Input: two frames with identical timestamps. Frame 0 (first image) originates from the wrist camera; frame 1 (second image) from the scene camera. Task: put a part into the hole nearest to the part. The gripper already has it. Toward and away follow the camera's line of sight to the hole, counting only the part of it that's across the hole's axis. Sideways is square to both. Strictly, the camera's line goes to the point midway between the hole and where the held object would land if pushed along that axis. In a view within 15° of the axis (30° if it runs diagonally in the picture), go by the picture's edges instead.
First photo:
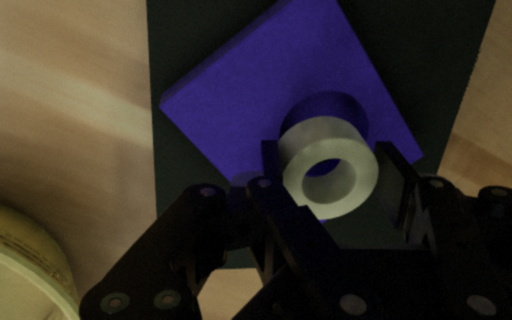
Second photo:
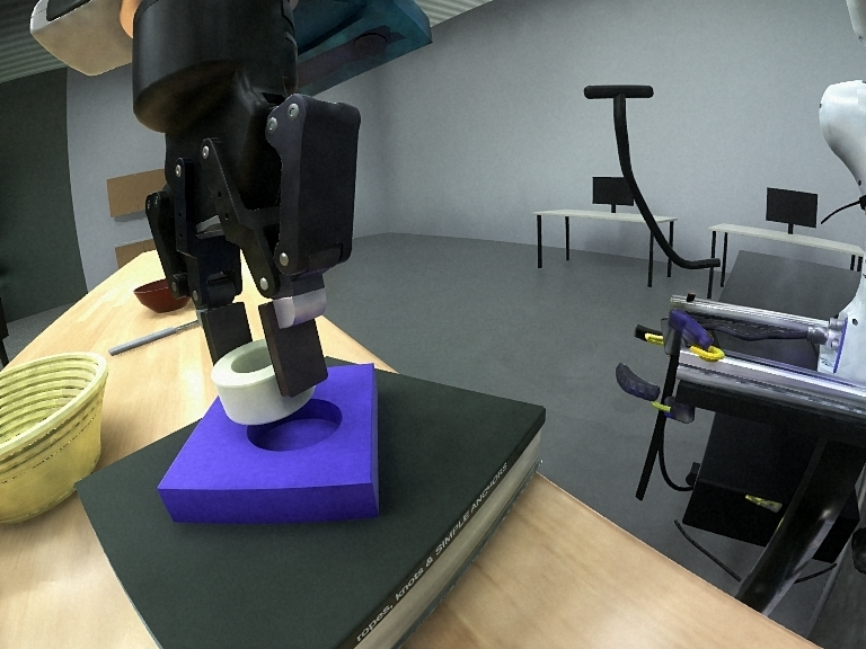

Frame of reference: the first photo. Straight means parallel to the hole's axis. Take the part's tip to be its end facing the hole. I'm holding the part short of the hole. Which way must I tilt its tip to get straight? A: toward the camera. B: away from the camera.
B
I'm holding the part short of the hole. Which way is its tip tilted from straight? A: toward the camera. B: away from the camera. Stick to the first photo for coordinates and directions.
A
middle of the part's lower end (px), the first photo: (317, 156)
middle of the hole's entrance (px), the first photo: (324, 135)
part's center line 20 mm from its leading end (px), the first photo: (329, 182)
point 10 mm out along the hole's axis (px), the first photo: (330, 143)
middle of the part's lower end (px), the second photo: (270, 396)
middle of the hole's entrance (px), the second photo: (293, 422)
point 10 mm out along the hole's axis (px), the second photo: (289, 403)
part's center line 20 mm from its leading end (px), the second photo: (256, 358)
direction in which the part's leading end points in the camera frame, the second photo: [0.13, 0.91, 0.40]
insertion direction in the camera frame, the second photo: [0.07, 0.94, 0.32]
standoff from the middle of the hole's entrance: 14 mm
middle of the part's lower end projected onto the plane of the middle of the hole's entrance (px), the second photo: (276, 422)
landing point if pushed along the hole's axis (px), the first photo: (309, 144)
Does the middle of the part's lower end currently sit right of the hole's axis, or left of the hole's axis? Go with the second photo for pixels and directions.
left
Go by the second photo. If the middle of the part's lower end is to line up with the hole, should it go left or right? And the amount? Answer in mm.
right, 8 mm
